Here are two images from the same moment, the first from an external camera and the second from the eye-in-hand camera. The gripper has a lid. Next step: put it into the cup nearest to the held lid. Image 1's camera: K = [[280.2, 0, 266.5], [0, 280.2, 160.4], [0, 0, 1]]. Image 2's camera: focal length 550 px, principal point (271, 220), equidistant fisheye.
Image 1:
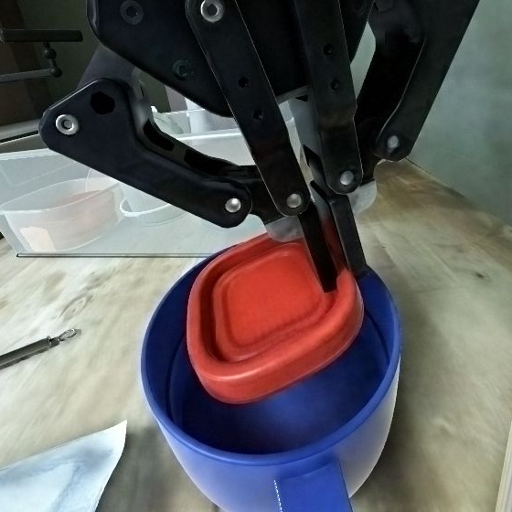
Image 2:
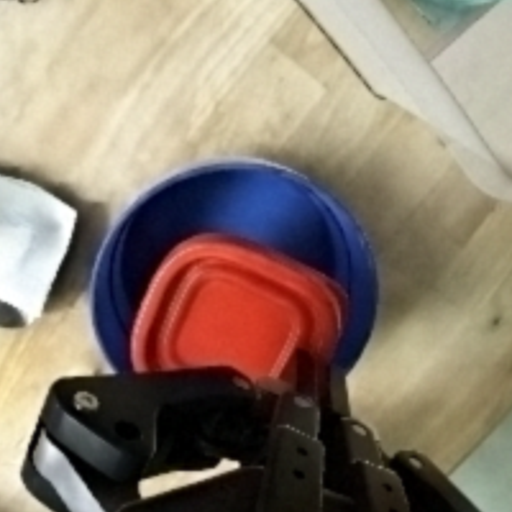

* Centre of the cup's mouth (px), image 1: (267, 303)
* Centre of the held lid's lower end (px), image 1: (273, 295)
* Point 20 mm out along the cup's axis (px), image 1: (261, 266)
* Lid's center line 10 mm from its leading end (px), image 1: (265, 278)
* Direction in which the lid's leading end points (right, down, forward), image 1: [0.33, 0.88, 0.34]
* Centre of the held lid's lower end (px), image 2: (239, 332)
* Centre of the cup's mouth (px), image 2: (236, 310)
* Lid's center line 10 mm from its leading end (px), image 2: (236, 343)
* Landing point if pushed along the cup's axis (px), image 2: (238, 323)
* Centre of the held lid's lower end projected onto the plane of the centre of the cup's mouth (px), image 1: (276, 309)
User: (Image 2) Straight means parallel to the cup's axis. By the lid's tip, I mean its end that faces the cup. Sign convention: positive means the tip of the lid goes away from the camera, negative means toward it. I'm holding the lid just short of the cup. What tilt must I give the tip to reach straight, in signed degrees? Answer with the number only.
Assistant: -5.9
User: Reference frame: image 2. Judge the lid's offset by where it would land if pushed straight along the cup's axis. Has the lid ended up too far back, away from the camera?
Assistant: Yes
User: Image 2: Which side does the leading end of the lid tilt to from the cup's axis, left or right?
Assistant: Right
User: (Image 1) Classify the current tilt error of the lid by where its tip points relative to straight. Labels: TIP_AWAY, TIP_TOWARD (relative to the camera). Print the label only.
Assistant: TIP_AWAY
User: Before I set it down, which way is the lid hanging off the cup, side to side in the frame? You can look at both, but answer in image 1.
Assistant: Right
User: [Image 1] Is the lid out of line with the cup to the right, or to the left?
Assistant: right
